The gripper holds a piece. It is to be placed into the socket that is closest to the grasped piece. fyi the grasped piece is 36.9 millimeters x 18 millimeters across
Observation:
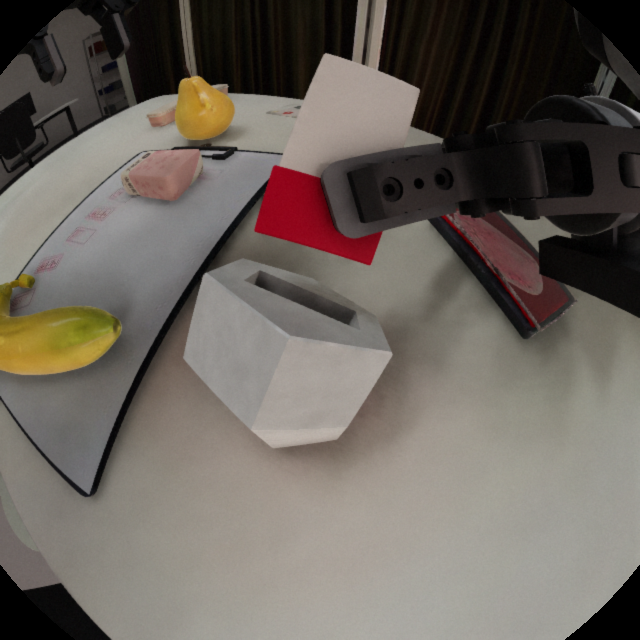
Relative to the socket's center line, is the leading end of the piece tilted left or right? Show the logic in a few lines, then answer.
Leading end at [312, 244]
50 mm back along its center line: [358, 107]
If it were straight, that would be at [373, 113]
The difference has a component of 16.0 px left
At about 3.06 px/mm, that's 16.0 / 3.06 = 5.2 mm
Its tail end leans asin(5.2 / 50) = 6° that way, so its leading end points right
Answer: right
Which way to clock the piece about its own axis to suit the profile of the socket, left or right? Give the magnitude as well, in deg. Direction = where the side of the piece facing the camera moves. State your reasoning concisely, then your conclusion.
Across its leading end, its midline runs from [257, 229] to [364, 261]
Matched to the socket, that would run from [259, 229] to [365, 262]
So it's rolled about 8° right
Answer: left, 8 degrees
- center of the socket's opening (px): [305, 297]
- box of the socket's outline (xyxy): [243, 270, 360, 330]
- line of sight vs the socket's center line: 74 degrees
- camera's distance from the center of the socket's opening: 9.0 cm
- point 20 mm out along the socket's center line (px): [330, 240]
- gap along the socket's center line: 16.1 mm
